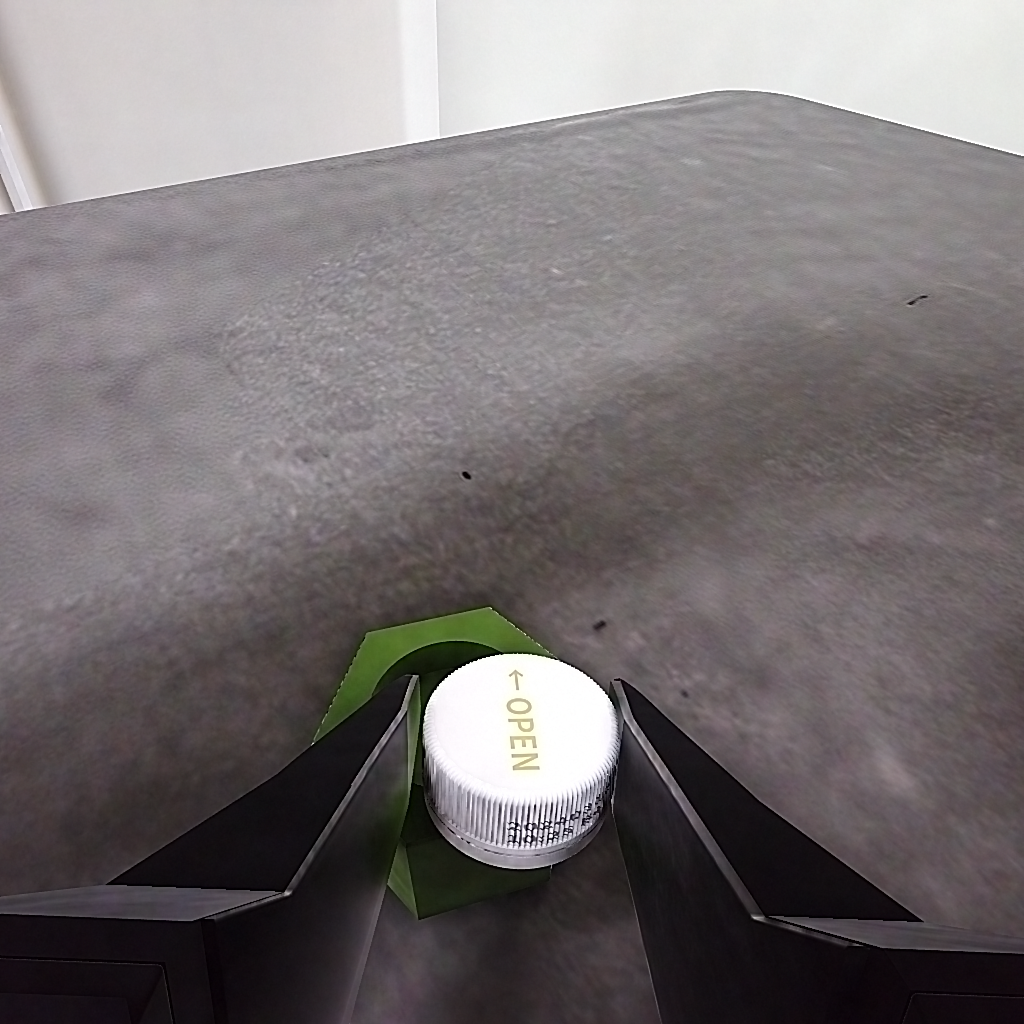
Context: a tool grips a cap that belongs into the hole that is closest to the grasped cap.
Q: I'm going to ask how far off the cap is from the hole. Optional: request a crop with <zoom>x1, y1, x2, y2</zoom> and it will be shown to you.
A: <zoom>240, 464, 800, 1024</zoom>
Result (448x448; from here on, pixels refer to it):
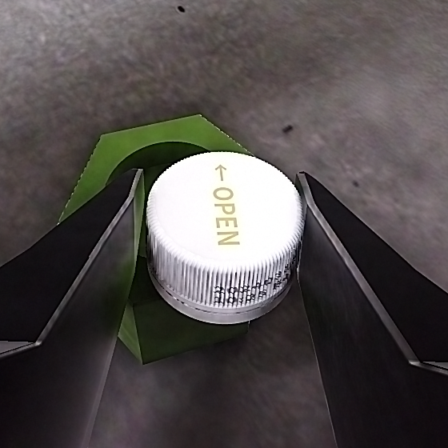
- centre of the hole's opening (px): (170, 195)
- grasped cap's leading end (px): (221, 255)
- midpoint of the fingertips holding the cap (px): (223, 189)
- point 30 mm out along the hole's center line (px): (165, 109)
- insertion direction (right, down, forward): [-0.02, 0.74, 0.67]
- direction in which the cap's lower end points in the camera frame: [-0.06, 0.86, 0.51]
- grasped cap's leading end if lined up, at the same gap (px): (169, 181)
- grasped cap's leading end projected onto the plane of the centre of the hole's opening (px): (220, 269)
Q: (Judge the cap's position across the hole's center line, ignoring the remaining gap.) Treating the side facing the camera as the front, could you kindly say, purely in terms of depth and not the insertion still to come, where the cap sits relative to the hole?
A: In front of it
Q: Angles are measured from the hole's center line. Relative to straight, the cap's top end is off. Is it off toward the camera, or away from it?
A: away
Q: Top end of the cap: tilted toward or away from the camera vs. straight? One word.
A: away
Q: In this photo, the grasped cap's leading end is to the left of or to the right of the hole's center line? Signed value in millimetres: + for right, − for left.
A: 10.7
